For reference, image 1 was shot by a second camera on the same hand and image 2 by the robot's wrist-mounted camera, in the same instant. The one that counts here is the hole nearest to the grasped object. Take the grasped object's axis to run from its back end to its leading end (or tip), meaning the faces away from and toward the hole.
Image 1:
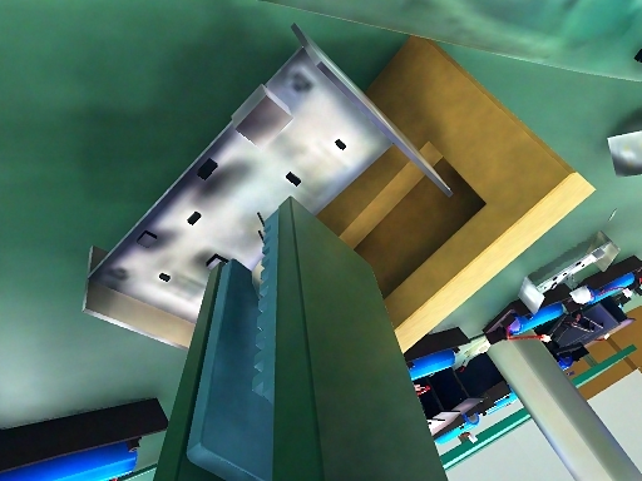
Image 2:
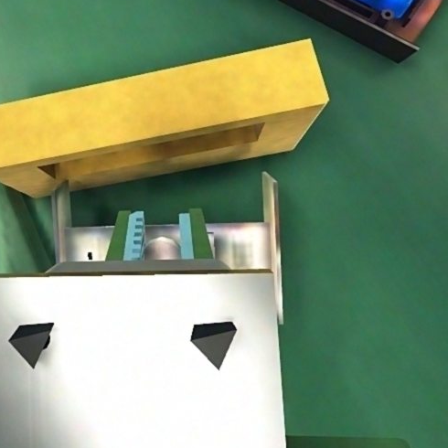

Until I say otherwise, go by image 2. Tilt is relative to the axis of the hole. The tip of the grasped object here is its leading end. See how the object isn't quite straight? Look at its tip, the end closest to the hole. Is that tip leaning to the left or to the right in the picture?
Right
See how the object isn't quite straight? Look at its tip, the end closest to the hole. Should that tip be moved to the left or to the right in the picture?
Left
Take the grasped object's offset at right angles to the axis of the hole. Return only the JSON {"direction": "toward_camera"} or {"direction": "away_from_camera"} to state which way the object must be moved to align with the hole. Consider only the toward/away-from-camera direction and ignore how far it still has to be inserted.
{"direction": "toward_camera"}
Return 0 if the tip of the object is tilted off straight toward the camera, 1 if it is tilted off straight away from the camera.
0
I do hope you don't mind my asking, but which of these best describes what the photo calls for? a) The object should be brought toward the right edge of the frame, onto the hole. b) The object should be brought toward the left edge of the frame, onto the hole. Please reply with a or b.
b
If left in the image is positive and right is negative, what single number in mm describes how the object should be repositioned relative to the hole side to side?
+1.7 mm
